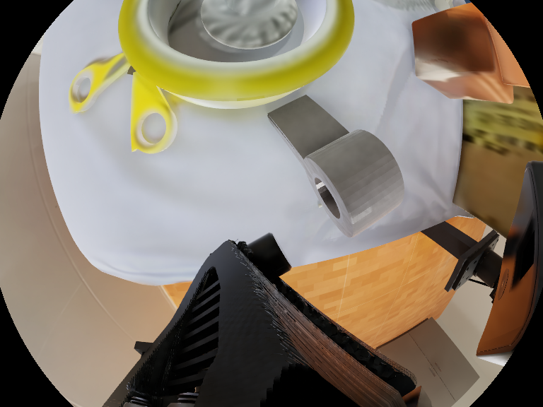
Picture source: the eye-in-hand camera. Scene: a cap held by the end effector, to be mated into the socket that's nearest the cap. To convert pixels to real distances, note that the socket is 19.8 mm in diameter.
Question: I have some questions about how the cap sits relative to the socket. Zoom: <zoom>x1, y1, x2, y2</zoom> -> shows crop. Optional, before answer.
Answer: <zoom>210, 160, 390, 340</zoom>
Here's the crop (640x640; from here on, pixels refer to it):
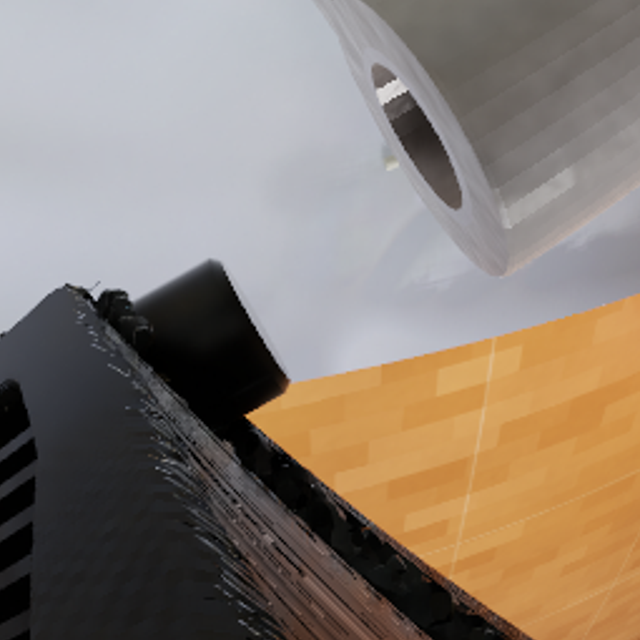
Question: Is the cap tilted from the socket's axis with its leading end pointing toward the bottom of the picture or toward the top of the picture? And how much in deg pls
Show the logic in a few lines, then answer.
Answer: Leading end at (256, 320)
10 mm back along its center line: (180, 362)
If it were straight, that would be at (181, 360)
The difference has a component of 1.1 px toward the bottom of the picture
At about 8.53 px/mm, that's 1.1 / 8.53 = 0.1 mm
Its back end leans asin(0.1 / 10) = 1° that way, so its leading end points toward the top of the picture
Answer: 1° up
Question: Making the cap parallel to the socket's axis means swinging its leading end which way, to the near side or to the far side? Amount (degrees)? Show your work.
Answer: If it were straight, the cap would be seen about 96° from end-on
It's seen about 93° from end-on
Its back end leans 96 - 93 = 3° to the near side, so its leading end points to the far side
Answer: 3° to the near side
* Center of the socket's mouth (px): (415, 137)
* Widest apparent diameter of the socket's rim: 170 px
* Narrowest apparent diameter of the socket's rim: 36 px
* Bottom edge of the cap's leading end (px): (295, 386)
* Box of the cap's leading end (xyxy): [216, 252, 295, 387]
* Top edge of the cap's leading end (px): (216, 252)
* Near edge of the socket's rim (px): (430, 122)
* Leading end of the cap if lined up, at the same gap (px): (218, 251)
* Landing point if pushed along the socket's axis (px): (456, 202)
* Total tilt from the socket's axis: 4°
